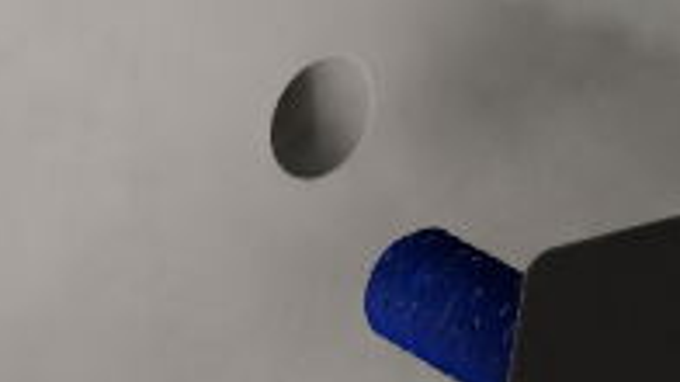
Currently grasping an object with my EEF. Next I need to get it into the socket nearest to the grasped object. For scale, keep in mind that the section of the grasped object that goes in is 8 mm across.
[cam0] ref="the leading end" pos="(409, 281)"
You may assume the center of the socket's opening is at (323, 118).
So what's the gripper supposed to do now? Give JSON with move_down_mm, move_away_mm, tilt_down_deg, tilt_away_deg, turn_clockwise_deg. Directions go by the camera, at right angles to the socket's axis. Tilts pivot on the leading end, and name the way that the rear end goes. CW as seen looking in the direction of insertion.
{"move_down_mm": -6.9, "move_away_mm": 3.5, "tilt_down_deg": 0, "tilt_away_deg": 0, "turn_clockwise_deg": 0}
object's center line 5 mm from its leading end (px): (461, 310)
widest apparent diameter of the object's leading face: 124 px
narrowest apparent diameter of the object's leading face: 82 px
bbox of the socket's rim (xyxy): [273, 58, 372, 178]
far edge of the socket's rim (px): (362, 140)
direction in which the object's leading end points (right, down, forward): [-0.72, -0.37, 0.58]
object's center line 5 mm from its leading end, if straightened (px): (461, 310)
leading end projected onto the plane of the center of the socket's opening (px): (244, 187)
